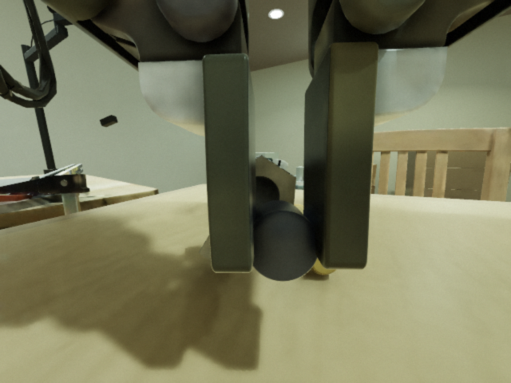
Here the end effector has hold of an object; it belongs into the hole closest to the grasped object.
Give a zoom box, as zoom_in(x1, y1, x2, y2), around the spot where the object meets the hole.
zoom_in(200, 150, 320, 270)
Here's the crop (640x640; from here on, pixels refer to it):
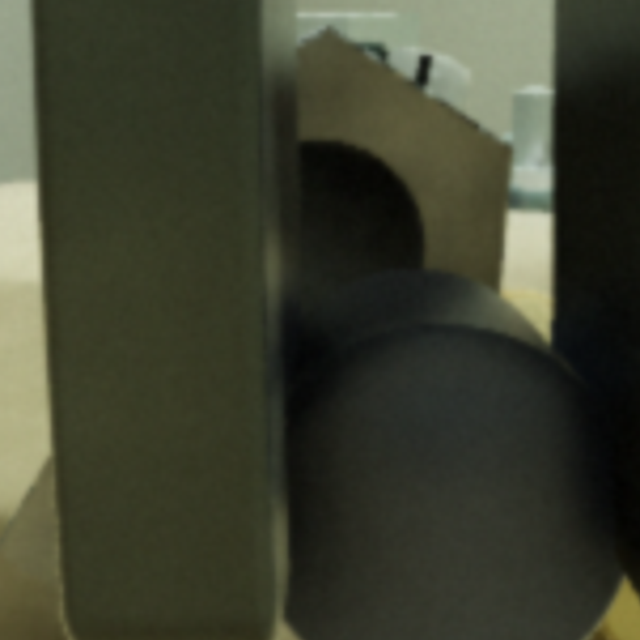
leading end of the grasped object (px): (413, 416)
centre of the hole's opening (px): (317, 247)
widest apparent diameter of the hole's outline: 215 px
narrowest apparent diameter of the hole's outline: 210 px
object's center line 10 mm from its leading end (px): (431, 481)
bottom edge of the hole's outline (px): (316, 351)
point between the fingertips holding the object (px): (438, 516)
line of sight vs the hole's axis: 12.4°
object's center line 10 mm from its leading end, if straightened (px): (433, 501)
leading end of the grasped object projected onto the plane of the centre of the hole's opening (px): (380, 284)
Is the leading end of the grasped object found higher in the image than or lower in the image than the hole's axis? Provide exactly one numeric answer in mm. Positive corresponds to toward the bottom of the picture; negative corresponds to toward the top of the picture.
2.9
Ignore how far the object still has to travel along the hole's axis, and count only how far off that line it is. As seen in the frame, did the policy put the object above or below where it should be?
Below
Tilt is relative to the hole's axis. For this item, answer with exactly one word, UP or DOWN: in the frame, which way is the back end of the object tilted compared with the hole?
UP
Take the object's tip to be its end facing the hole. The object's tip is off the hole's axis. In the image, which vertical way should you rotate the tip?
Up
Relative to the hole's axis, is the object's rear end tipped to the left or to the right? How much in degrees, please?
left, 0.7°
